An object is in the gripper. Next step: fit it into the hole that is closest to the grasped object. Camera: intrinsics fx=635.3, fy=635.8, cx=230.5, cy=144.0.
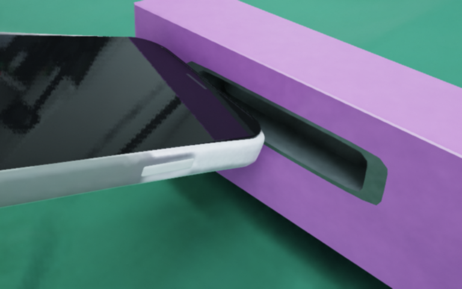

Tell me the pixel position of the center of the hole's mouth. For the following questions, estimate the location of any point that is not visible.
(271,125)
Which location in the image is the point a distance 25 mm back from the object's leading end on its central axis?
(152,98)
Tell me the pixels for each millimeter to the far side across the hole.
2.0
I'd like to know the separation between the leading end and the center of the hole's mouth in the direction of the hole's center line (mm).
2.0
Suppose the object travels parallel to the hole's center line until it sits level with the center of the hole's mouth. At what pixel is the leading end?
(211,94)
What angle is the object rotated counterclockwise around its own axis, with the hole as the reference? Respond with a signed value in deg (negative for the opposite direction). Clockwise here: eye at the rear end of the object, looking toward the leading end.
-9
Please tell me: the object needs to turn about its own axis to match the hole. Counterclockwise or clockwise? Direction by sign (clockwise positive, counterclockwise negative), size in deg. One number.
-9
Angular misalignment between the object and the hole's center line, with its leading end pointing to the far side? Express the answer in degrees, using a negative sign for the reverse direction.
+9
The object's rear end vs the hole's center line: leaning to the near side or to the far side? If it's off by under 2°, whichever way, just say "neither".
Near side
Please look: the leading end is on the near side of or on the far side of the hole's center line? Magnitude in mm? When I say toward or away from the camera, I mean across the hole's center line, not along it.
25.1 mm to the far side
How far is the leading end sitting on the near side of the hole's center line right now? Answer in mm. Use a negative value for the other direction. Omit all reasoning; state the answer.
-25.1
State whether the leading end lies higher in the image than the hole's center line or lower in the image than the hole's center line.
Higher
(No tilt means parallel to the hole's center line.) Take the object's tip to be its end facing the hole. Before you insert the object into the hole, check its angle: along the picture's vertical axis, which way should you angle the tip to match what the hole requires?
Up
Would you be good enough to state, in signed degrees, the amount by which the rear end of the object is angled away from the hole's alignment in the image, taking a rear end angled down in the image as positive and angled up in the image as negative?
-11°
